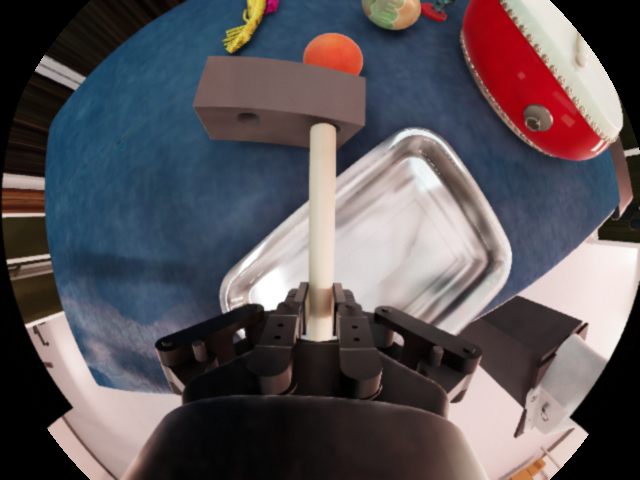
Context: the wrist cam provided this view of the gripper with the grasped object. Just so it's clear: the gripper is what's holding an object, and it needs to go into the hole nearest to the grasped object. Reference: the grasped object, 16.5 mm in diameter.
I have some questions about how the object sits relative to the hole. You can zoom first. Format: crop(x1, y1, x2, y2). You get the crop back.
crop(260, 80, 380, 200)
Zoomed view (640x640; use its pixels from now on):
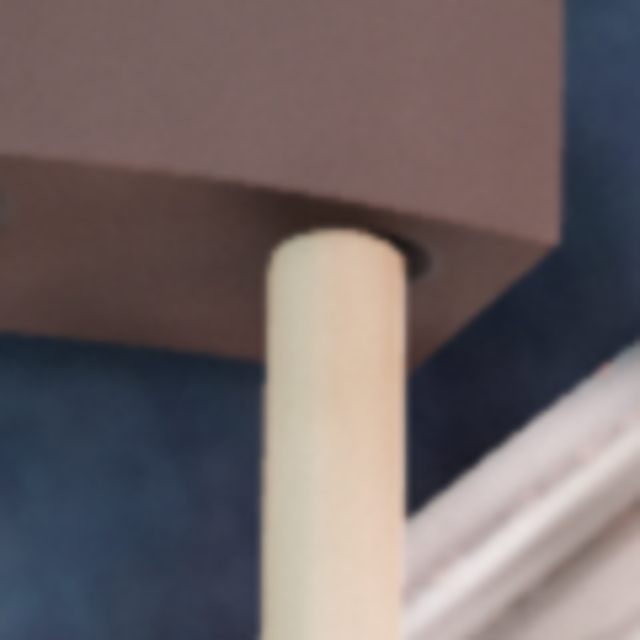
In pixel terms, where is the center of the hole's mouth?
[364, 259]
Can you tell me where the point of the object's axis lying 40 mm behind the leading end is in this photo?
[332, 560]
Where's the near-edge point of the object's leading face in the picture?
[338, 222]
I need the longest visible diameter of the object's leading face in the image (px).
122 px
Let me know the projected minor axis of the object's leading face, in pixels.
39 px
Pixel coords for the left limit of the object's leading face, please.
[275, 242]
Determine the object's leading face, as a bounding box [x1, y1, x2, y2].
[276, 222, 397, 262]
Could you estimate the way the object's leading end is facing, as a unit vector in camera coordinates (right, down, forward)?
[0.01, -0.99, -0.16]
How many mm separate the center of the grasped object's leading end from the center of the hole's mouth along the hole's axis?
2.3 mm
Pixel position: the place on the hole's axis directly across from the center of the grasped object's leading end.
[363, 274]
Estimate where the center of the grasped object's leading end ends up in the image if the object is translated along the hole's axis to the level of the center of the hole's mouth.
[338, 227]
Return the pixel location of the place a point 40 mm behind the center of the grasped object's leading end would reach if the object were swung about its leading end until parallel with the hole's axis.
[312, 555]
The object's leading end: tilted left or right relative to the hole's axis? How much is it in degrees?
left, 3°
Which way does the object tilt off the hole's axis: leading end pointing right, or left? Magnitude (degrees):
left, 3°
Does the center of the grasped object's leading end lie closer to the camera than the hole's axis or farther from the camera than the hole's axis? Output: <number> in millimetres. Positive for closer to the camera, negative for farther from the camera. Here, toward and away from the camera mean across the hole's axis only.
+9.1
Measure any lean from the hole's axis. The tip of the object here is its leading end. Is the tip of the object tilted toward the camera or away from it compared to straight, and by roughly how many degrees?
Toward the camera, 5°
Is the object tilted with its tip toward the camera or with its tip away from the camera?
It's tilted 5° with its tip toward the camera.
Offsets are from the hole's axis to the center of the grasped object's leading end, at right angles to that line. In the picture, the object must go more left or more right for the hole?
More right
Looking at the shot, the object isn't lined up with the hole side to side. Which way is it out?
Left
